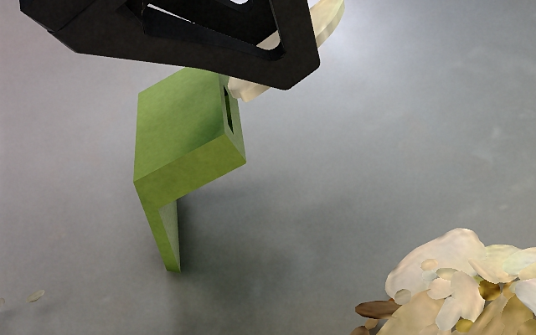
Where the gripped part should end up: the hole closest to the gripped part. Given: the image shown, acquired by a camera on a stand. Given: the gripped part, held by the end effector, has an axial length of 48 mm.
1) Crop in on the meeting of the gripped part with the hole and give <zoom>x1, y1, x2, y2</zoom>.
<zoom>200, 0, 420, 220</zoom>
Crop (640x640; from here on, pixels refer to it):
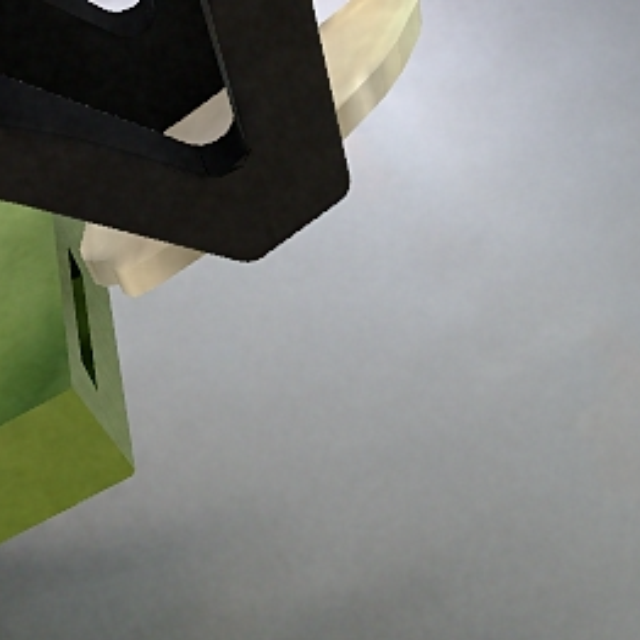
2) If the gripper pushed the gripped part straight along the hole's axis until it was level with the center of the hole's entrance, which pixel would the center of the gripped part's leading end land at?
[71, 277]
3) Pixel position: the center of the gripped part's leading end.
[86, 269]
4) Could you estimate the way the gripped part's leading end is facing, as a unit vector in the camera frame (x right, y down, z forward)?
[-0.78, 0.61, 0.17]
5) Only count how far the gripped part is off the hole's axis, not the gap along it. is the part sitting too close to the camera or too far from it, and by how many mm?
too far from the camera, 4.2 mm
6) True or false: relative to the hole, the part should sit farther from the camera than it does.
False
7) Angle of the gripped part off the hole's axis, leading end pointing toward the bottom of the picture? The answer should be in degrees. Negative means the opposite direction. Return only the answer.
11
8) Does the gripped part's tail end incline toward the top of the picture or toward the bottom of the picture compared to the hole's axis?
up
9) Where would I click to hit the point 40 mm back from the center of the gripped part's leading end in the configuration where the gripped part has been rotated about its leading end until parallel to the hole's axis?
[401, 99]
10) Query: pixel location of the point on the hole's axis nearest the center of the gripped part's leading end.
[97, 306]
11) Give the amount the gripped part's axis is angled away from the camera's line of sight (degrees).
81°
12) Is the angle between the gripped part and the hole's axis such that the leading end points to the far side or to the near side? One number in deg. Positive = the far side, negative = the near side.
-4
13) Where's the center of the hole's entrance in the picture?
[81, 314]
